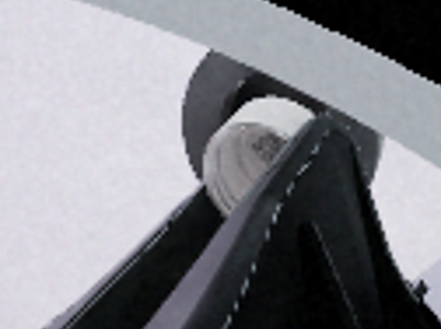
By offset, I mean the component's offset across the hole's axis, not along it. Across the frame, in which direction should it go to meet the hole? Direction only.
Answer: left
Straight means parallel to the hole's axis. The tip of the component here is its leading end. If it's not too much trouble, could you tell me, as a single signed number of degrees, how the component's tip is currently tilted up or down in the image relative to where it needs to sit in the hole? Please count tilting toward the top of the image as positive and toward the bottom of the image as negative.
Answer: +11.9°
